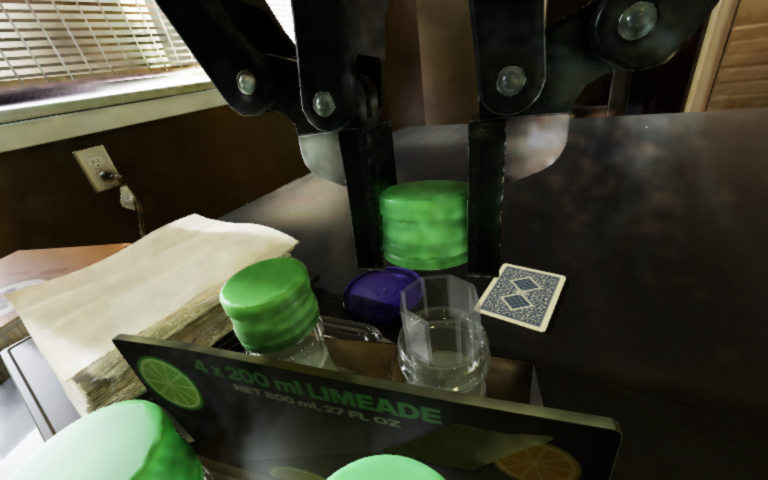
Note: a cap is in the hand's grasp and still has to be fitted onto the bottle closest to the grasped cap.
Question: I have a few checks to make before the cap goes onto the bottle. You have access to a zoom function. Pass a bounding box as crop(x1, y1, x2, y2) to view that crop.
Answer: crop(360, 210, 560, 410)
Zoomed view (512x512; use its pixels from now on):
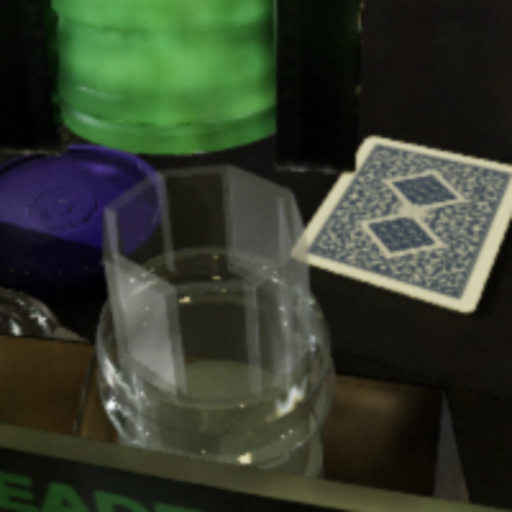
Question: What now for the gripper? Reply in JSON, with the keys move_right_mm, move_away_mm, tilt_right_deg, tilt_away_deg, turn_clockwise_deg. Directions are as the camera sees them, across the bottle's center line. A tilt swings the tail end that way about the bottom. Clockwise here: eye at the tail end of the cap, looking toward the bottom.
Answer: {"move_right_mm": 1.1, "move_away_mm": -13.1, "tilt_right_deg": -3, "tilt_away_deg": -9, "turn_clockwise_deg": 0}
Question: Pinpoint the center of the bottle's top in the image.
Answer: (198, 223)
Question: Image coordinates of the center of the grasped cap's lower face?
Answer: (176, 105)
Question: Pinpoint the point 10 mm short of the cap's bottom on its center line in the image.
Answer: (172, 16)
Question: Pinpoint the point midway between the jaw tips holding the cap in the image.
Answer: (183, 127)
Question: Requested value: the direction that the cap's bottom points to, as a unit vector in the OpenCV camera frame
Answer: [0.09, 0.94, 0.34]
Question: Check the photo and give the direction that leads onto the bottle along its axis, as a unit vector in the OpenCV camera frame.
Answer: [0.15, 0.87, 0.47]
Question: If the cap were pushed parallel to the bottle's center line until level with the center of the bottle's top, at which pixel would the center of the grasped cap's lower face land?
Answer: (181, 148)
